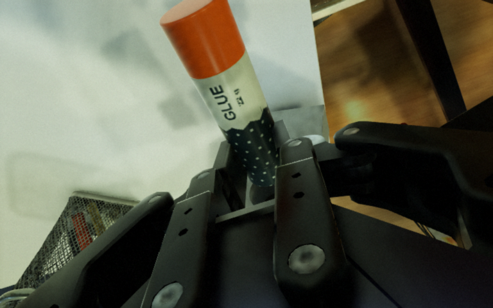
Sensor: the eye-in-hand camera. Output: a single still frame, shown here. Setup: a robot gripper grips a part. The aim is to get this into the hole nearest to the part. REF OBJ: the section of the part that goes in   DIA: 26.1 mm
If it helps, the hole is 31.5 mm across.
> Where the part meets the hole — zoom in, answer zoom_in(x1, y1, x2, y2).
zoom_in(150, 10, 400, 260)
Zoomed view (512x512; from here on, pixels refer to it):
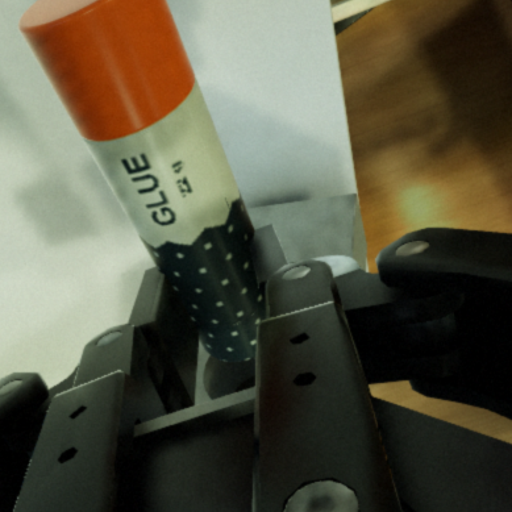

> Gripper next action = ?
Shift the part 4.2 mm left and 4.6 mm away from the camera. Then guide it straight in.

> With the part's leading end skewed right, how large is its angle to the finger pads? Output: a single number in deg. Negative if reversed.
1

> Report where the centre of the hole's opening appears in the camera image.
(248, 368)

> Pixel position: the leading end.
(242, 325)

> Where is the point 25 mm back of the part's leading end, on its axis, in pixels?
(213, 266)

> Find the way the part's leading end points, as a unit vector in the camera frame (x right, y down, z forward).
[0.36, 0.65, 0.66]

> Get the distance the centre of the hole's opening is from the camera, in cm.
18.1 cm

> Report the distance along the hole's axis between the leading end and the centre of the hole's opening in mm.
24.5 mm

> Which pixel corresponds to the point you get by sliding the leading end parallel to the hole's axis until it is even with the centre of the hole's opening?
(265, 372)
